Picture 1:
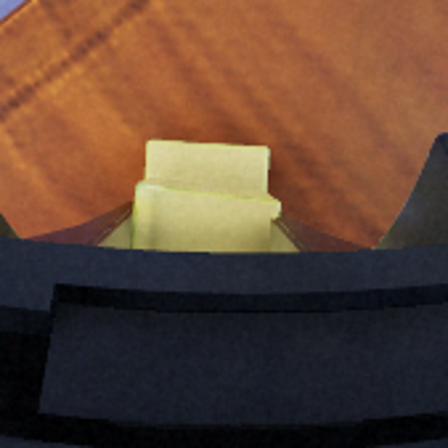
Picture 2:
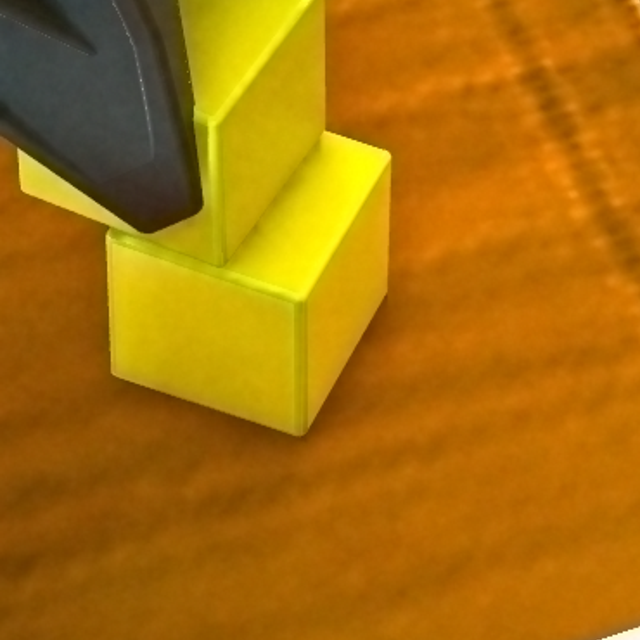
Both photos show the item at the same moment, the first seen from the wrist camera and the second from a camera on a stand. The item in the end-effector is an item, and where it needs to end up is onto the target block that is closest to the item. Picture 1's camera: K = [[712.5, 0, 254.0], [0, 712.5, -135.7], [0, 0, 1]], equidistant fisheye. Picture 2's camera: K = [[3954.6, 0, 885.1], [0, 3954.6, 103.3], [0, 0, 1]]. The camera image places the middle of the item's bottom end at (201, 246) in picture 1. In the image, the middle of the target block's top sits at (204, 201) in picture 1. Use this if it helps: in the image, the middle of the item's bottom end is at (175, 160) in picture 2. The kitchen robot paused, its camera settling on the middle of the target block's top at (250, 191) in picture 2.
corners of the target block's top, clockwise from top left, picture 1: (146, 138), (269, 145), (264, 262), (139, 255)
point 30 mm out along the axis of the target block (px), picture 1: (201, 211)
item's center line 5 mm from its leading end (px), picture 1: (201, 249)
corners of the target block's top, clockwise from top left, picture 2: (198, 85), (395, 149), (304, 302), (100, 235)
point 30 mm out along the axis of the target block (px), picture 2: (247, 35)
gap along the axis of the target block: 1 mm
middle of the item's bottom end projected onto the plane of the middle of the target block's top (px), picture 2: (175, 165)
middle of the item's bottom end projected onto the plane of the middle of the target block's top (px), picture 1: (201, 246)
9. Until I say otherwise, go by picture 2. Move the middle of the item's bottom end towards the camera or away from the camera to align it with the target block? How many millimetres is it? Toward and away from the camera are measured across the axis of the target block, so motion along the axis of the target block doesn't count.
5 mm towards
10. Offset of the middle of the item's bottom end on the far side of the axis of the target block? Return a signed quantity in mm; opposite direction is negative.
5
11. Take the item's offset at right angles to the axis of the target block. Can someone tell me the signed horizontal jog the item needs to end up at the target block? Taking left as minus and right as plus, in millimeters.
+10 mm
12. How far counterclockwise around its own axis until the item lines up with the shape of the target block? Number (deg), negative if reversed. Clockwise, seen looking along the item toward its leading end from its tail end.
4
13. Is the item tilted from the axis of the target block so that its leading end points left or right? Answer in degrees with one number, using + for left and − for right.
-1
